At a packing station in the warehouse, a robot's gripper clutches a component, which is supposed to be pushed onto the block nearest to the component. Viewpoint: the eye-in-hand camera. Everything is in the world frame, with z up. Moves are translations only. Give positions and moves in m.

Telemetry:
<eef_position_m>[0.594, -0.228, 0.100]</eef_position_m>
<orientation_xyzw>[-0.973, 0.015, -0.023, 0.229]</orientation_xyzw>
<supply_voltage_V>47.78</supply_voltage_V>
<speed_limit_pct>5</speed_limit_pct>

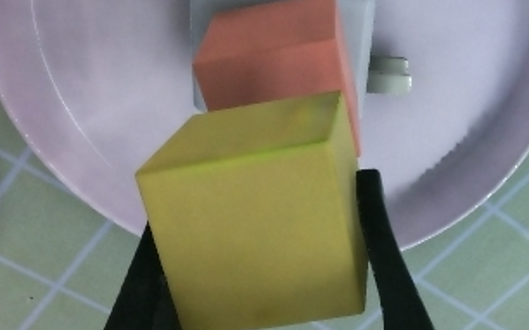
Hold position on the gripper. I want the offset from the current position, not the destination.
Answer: [0.000, 0.000, 0.000]
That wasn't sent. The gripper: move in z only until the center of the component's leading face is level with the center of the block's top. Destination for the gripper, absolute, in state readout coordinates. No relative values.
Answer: [0.594, -0.228, 0.078]
